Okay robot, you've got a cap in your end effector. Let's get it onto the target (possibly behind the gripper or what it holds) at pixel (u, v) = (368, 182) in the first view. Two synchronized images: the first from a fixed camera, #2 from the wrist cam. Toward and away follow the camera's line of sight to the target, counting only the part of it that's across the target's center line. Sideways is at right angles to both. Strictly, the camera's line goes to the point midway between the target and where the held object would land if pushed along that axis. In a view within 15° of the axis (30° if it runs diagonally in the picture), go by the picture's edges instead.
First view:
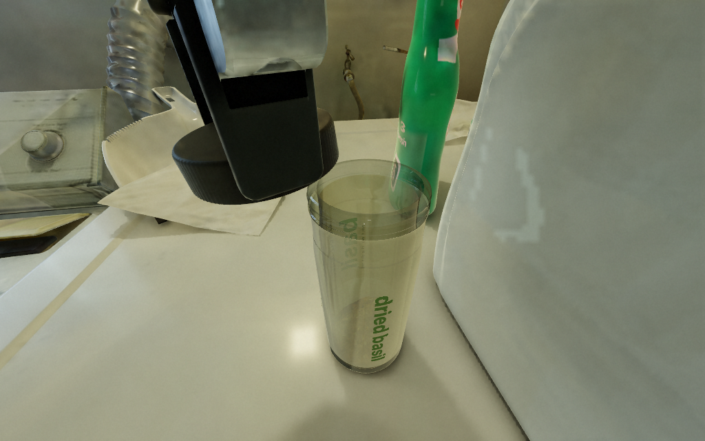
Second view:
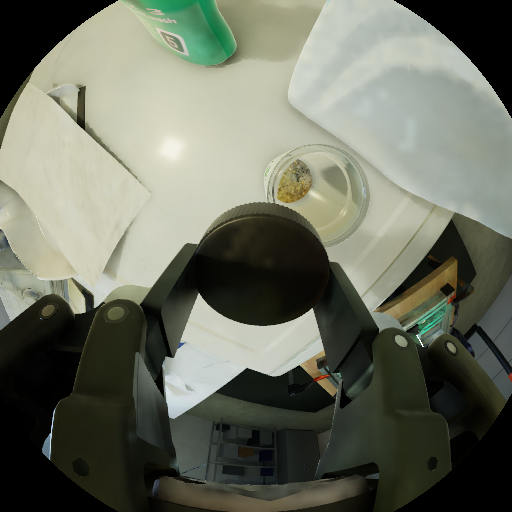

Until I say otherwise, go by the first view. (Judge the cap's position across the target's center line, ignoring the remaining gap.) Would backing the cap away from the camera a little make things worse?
Yes
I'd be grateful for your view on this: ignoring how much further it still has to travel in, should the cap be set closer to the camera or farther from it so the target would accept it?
closer
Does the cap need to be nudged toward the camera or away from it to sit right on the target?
Toward it
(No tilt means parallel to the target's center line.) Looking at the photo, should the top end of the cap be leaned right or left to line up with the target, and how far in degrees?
Right, 6°
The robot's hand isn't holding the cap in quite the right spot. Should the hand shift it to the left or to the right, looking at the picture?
It should shift it to the right.
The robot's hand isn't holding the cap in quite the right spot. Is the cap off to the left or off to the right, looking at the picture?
It's off to the left.
